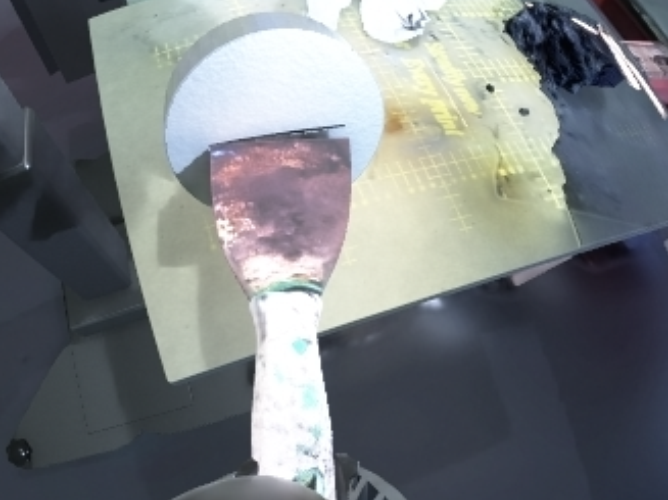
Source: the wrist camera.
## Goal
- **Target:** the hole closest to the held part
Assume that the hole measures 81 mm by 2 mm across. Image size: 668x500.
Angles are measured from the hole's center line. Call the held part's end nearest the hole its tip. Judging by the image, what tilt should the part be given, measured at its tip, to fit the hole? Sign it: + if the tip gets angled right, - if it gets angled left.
-12°
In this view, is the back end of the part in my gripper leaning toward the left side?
Yes
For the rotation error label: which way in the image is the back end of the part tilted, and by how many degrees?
Left, 12°
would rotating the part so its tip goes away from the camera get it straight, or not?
yes
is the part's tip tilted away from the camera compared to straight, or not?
no
